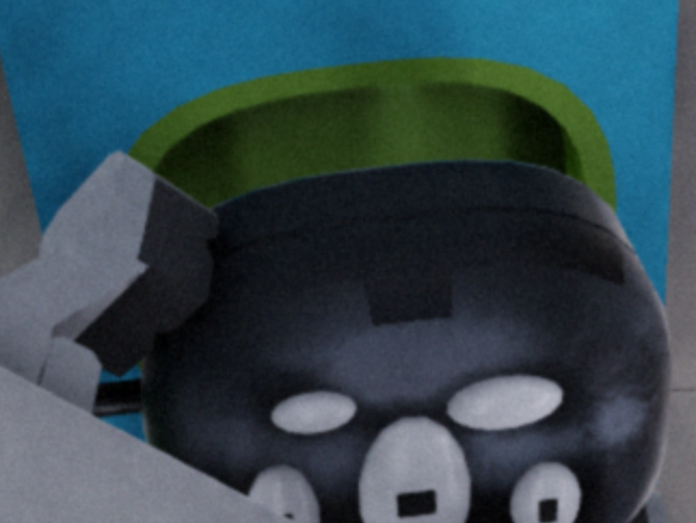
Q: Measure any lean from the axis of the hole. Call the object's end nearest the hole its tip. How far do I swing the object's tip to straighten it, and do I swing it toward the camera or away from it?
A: 4°, away from the camera

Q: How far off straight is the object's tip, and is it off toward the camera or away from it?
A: 4°, toward the camera

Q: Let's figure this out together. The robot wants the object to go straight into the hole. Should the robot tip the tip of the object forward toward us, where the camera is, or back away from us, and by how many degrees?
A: Back away from us, 4 degrees.

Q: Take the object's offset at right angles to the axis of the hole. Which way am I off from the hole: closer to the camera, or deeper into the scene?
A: Closer to the camera.

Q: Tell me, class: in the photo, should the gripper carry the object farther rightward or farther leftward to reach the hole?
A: It should carry it farther leftward.
